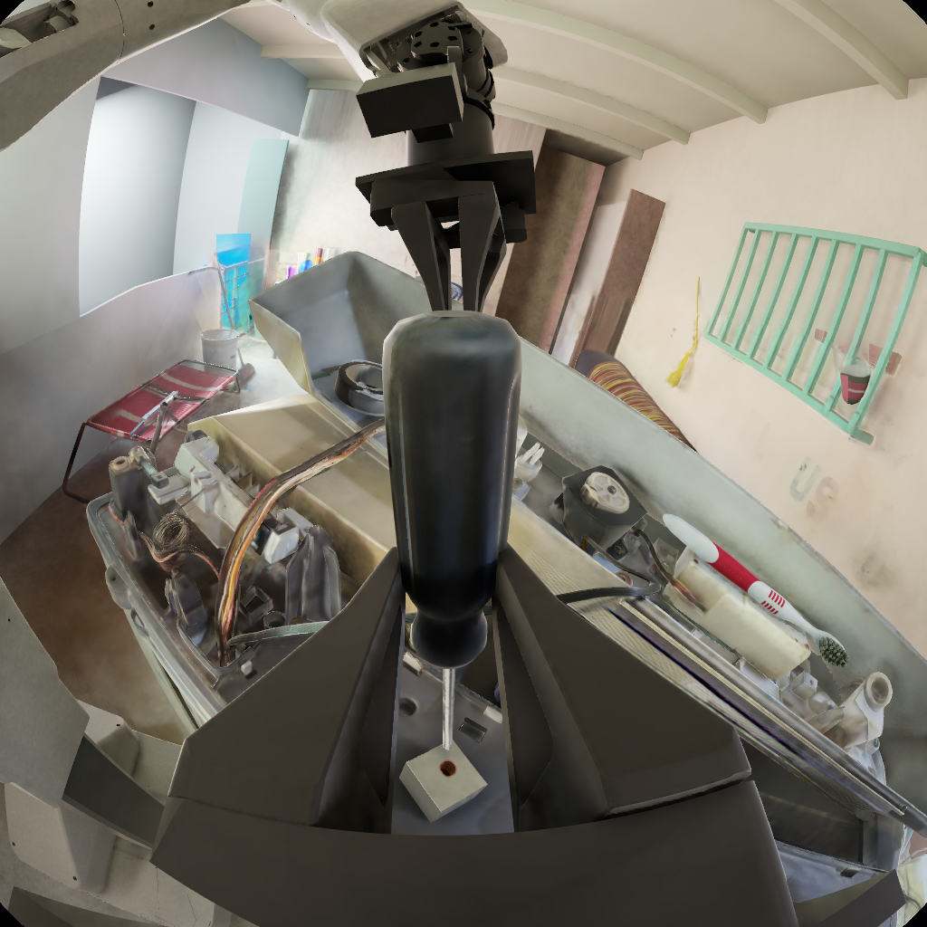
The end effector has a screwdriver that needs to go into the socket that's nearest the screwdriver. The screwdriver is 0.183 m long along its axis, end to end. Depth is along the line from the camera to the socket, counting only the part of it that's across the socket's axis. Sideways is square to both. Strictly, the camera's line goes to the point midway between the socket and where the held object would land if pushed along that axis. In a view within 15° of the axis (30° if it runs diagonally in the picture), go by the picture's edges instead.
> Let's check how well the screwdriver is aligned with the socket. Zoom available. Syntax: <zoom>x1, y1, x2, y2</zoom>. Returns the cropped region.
<zoom>410, 700, 510, 800</zoom>
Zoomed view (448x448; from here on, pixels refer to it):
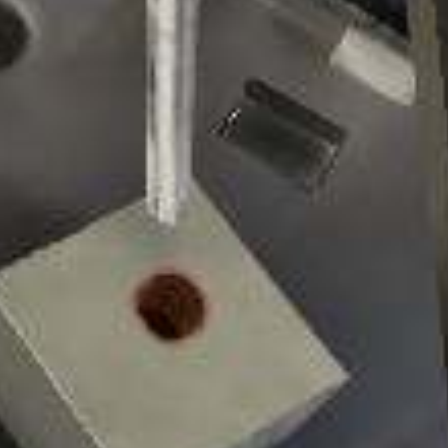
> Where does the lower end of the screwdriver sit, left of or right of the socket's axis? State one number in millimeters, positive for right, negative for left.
-4.9
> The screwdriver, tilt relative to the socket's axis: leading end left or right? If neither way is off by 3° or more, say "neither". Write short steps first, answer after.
Leading end at (167, 224)
30 mm back along its center line: (165, 104)
If it were straight, that would be at (238, 112)
The difference has a component of 65.0 px left
At about 11.07 px/mm, that's 65.0 / 11.07 = 5.9 mm
Its upper end leans asin(5.9 / 30) = 11° that way, so its leading end points right
Answer: Right
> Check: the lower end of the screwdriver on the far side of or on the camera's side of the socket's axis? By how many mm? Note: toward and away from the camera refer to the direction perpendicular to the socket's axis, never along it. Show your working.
Leading end at (167, 224), socket at (170, 306)
Gap along the axis ≈ 0.7 mm
Pushed straight in, it lands at (166, 227)
Its miss has a component of 66.9 px away from the camera
Scale that way ≈ 8.65 px/mm
Offset = 66.9 / 8.65 = 7.7 mm
Answer: Far side, 7.7 mm
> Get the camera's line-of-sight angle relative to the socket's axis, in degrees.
22°
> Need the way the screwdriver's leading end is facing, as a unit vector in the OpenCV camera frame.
[-0.02, 0.86, 0.50]
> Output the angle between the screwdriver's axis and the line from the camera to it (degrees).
22°
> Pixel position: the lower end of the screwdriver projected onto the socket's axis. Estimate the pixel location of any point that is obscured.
(172, 304)
